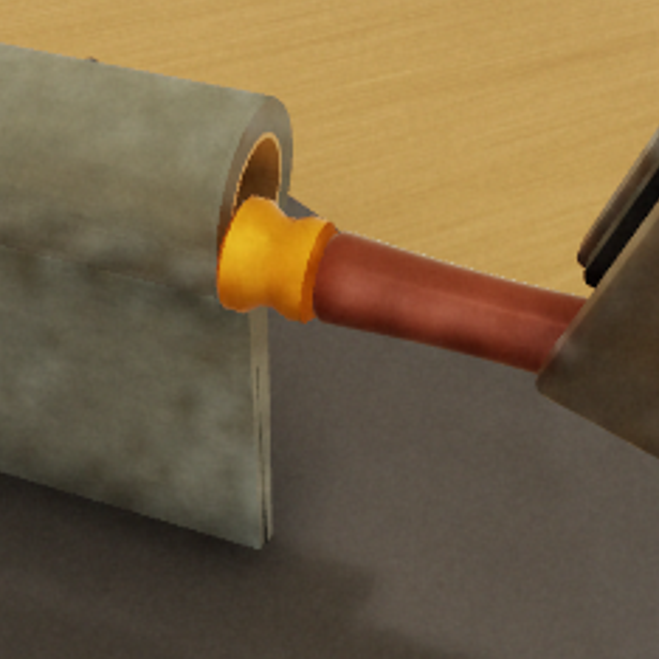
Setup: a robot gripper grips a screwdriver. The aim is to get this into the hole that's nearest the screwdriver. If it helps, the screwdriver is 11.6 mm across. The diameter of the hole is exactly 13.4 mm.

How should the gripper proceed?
Move the screwdriver 6 mm toward the top of the picture and 7 mm further from the camera. Then guide it straight in.

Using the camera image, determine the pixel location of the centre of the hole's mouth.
(257, 200)

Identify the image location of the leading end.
(235, 250)

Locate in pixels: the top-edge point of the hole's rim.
(271, 138)

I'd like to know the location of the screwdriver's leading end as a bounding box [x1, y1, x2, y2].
[212, 194, 257, 306]

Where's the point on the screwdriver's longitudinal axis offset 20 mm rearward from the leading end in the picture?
(427, 301)

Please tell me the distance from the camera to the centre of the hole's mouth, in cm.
13.5 cm

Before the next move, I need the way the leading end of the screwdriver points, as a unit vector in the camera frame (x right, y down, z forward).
[-0.93, -0.23, 0.27]

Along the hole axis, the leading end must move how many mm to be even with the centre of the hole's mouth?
1 mm

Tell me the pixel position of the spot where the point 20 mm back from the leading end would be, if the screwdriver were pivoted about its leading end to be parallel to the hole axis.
(428, 295)

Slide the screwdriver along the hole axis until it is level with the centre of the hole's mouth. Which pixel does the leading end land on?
(223, 247)
